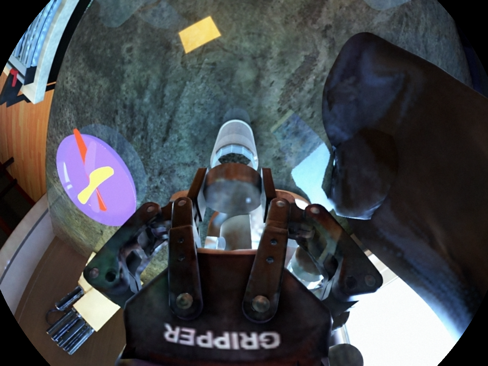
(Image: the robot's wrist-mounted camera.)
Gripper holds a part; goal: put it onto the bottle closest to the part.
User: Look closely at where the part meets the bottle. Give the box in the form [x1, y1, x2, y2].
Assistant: [180, 120, 290, 230]
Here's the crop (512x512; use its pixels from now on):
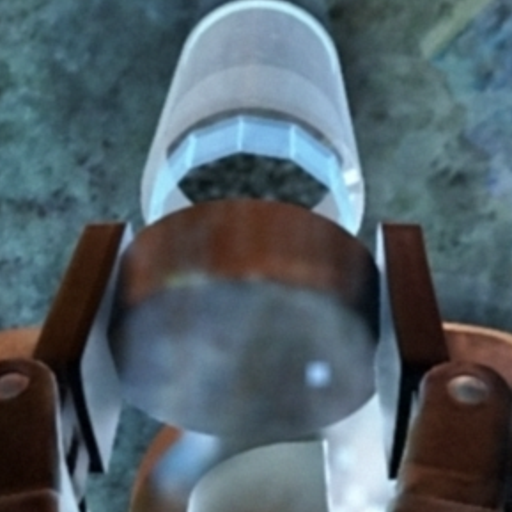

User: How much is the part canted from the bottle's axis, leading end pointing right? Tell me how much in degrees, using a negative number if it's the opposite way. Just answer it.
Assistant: 0

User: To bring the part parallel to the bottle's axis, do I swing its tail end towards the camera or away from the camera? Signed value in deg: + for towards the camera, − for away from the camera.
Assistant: 17

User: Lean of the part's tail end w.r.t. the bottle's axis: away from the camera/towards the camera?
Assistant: away
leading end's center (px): (248, 291)
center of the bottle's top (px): (250, 240)
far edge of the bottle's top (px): (246, 325)
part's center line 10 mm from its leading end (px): (246, 342)
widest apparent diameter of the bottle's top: 208 px
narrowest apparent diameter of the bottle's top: 180 px
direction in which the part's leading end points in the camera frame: [0.00, -0.78, 0.63]
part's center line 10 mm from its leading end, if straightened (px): (246, 328)
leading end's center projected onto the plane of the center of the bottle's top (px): (250, 242)
